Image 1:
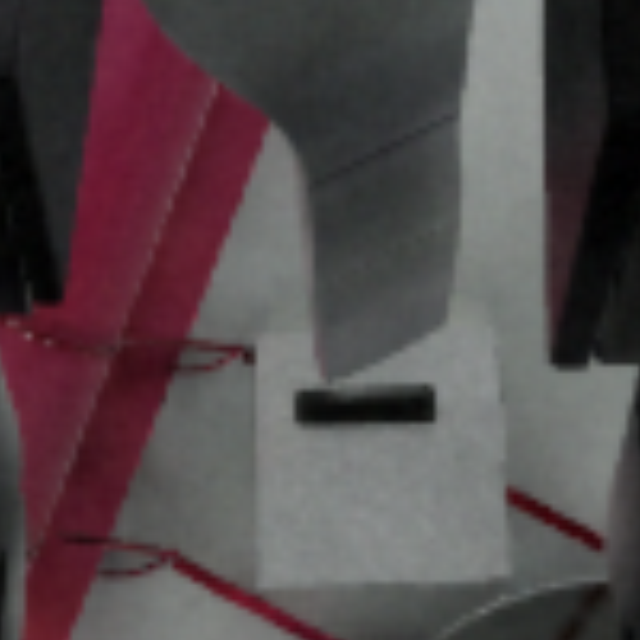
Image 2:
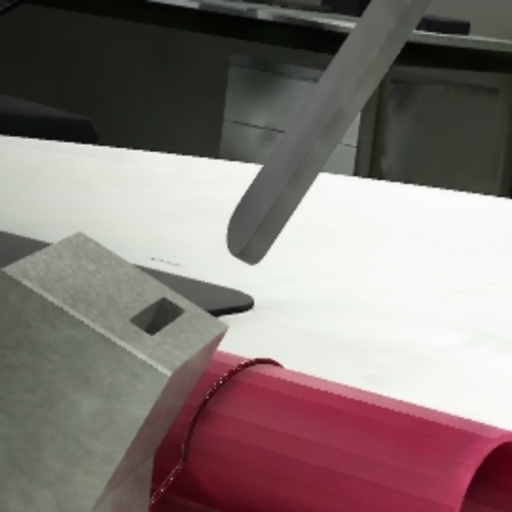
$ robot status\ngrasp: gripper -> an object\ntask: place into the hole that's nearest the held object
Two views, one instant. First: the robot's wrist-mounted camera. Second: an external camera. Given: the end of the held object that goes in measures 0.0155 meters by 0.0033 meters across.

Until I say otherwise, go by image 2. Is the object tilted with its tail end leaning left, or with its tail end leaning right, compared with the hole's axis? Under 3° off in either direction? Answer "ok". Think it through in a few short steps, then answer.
Leading end at (237, 251)
30 mm back along its center line: (350, 77)
If it were straight, that would be at (342, 72)
The difference has a component of 8.8 px right
At about 7.32 px/mm, that's 8.8 / 7.32 = 1.2 mm
Its tail end leans asin(1.2 / 30) = 2° that way, so its leading end points left
Answer: ok
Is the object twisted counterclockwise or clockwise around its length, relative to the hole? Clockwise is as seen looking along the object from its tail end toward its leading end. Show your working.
Across its leading end, its midline runs from (227, 246) to (246, 256)
Matched to the hole, that would run from (227, 244) to (246, 257)
So it's rolled about 24° counterclockwise
Answer: Counterclockwise
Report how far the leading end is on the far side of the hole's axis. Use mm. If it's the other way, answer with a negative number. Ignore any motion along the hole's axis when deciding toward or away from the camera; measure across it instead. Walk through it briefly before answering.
Leading end at (237, 251), hole at (158, 315)
Gap along the axis ≈ 15.5 mm
Pushed straight in, it lands at (185, 339)
Its miss has a component of 7.0 px toward the camera
Scale that way ≈ 2.41 px/mm
Offset = 7.0 / 2.41 = 2.9 mm
Answer: -2.9
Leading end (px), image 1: (382, 343)
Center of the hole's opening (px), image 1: (365, 405)
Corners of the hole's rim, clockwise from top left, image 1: (294, 388), (434, 384), (436, 422), (295, 426)
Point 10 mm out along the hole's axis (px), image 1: (365, 399)
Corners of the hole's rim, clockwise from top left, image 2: (127, 320), (163, 296), (186, 311), (152, 336)
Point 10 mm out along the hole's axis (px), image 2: (190, 259)
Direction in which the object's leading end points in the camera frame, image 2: [-0.56, 0.79, 0.24]
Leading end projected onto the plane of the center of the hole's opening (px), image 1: (381, 355)
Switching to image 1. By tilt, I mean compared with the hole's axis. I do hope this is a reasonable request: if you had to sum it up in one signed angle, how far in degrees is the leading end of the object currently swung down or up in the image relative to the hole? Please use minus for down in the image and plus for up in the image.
-2°
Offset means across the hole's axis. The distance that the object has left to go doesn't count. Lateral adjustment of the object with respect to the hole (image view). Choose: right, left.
Left
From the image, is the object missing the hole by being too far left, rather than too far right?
No
